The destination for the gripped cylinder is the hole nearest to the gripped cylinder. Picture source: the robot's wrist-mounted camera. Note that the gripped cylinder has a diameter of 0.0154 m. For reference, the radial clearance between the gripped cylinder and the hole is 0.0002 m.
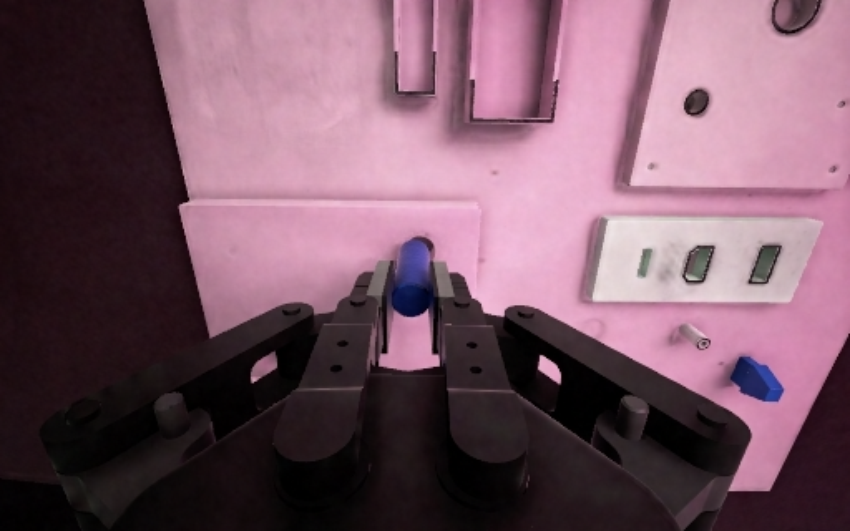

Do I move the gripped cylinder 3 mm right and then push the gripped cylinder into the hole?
Not yet. Swing the gripped cylinder's tail end 2 degrees to the near side, pivoting on its leading end. Then make that move, and slide it straight in.
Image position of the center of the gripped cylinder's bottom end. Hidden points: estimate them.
[413, 253]
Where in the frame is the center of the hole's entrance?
[419, 251]
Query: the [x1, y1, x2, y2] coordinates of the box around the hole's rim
[404, 236, 435, 266]
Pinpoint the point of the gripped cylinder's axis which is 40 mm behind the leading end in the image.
[411, 290]
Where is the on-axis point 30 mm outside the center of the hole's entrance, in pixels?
[418, 274]
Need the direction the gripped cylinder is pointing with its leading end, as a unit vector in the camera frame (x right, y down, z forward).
[0.00, -0.41, 0.91]
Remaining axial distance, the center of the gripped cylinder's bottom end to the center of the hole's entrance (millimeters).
Can't tell exactly at this size: roughly 0 to 8 mm. A closer look would help.
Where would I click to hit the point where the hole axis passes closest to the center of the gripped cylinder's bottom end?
[419, 253]
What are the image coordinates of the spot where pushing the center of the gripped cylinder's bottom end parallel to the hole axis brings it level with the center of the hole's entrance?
[414, 251]
